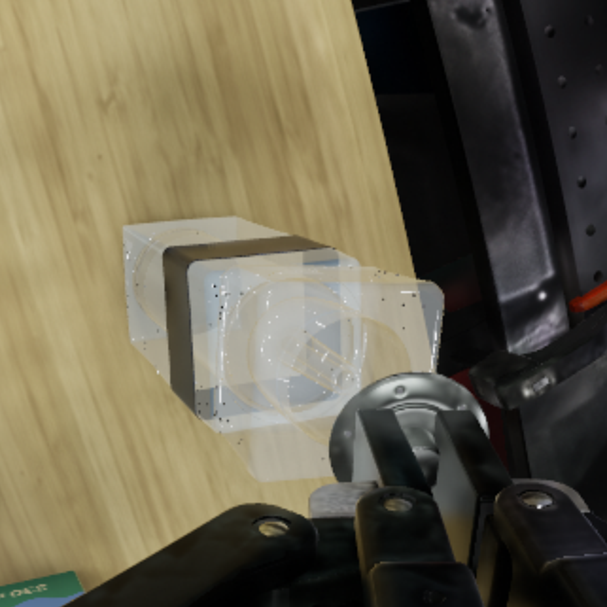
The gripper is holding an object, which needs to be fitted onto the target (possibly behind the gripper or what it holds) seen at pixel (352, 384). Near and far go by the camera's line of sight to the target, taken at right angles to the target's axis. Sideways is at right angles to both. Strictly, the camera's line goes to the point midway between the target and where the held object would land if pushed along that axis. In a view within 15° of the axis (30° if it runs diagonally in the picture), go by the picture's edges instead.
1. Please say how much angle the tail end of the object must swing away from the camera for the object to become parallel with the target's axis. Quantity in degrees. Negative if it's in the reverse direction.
+11
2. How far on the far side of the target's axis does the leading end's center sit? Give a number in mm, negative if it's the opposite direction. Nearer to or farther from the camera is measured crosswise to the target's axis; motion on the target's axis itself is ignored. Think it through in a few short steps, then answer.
Leading end at [409, 445], target at [352, 384]
Gap along the axis ≈ 34.5 mm
Pushed straight on, it lands at [337, 395]
Its miss has a component of 6.1 px closer to the camera
Scale that way ≈ 3.78 px/mm
Offset = 6.1 / 3.78 = 1.6 mm
Answer: -1.6
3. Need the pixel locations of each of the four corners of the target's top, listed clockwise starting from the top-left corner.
[263, 283], [448, 284], [428, 469], [250, 485]
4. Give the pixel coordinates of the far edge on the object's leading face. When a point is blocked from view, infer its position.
[465, 486]
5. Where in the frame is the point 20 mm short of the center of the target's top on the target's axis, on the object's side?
[392, 409]
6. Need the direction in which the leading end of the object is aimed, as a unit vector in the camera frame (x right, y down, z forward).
[0.00, -0.32, 0.95]
